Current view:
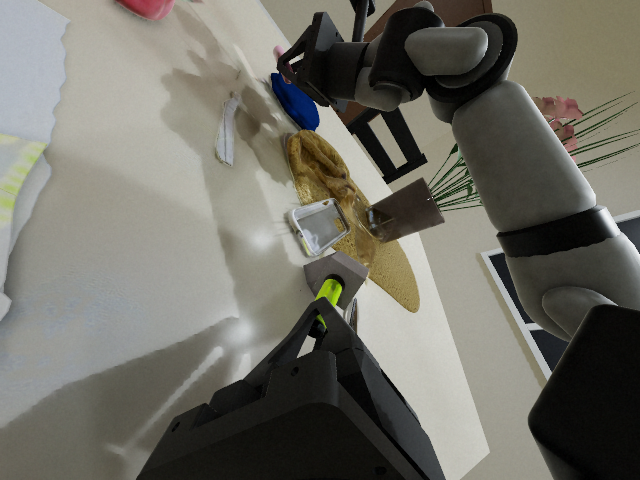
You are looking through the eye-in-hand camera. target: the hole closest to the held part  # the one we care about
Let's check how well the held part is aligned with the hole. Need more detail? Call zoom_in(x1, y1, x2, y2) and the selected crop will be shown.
zoom_in(280, 260, 380, 360)
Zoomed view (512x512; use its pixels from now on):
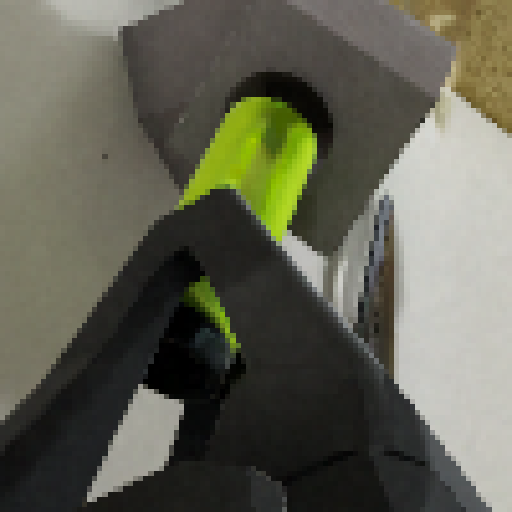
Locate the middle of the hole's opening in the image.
(276, 127)
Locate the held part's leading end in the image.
(273, 130)
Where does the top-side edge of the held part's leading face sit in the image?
(266, 94)
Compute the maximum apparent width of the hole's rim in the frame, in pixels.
118 px
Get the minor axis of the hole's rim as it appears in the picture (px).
105 px
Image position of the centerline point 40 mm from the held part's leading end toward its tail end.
(185, 317)
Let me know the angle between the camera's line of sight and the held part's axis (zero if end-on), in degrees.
49 degrees
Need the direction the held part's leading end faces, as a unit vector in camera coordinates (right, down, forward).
[0.38, -0.52, 0.76]
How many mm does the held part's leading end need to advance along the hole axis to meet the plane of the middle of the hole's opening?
7.4 mm
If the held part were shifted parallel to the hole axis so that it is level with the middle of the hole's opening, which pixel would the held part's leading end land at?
(283, 116)
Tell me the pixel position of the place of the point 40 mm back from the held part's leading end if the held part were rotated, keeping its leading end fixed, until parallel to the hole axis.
(197, 225)
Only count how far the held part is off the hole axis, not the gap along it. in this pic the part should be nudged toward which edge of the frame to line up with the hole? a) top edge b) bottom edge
b
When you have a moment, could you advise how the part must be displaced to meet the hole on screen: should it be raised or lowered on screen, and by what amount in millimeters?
Lowered, 2.2 mm
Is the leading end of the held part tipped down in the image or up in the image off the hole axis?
Up
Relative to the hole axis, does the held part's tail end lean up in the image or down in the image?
Down
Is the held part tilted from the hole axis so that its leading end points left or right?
Right
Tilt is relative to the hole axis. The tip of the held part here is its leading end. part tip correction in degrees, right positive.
-5
